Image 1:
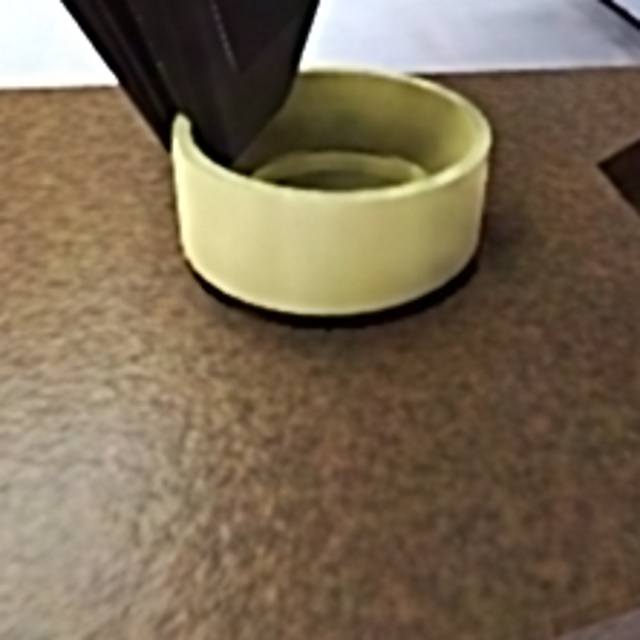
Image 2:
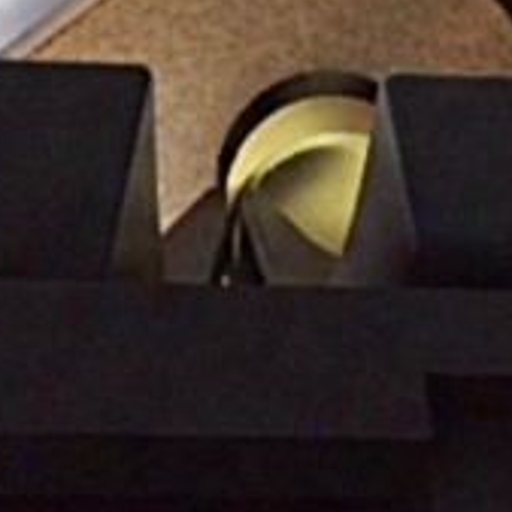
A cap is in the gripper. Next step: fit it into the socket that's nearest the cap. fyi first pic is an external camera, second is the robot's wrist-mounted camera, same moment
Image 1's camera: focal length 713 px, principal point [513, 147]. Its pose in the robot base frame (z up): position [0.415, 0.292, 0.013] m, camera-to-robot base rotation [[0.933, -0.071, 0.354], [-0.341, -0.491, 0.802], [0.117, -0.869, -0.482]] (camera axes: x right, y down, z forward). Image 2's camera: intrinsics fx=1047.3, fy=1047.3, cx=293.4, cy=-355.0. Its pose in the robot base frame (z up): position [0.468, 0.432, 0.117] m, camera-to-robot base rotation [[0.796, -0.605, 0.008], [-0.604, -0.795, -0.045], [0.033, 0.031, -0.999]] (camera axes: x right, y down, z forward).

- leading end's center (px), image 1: [338, 228]
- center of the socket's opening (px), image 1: [343, 226]
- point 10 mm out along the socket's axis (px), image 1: [343, 150]
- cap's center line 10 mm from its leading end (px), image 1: [339, 147]
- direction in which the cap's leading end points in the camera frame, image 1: [-0.12, 0.89, 0.44]
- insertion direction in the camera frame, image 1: [-0.12, 0.87, 0.48]
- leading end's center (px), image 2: [330, 197]
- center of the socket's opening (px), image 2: [326, 178]
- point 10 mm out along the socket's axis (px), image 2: [331, 217]
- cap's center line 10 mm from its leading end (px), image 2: [334, 235]
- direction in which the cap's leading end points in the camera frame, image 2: [-0.03, 0.01, 1.00]
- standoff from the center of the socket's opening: 1.3 mm
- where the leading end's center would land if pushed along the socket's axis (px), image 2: [329, 192]
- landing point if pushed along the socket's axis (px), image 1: [338, 237]
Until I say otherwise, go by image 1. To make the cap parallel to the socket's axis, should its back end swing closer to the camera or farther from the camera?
closer
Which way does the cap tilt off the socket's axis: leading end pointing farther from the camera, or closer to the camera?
closer
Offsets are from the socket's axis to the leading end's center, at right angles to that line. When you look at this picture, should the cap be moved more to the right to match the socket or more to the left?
right
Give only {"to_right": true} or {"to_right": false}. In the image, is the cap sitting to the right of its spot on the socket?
{"to_right": false}
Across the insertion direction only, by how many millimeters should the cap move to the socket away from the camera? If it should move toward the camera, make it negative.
+2.1 mm
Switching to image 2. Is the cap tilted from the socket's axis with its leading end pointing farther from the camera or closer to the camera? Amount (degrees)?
2 degrees farther
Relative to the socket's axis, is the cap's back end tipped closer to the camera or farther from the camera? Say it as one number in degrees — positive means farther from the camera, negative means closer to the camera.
-2
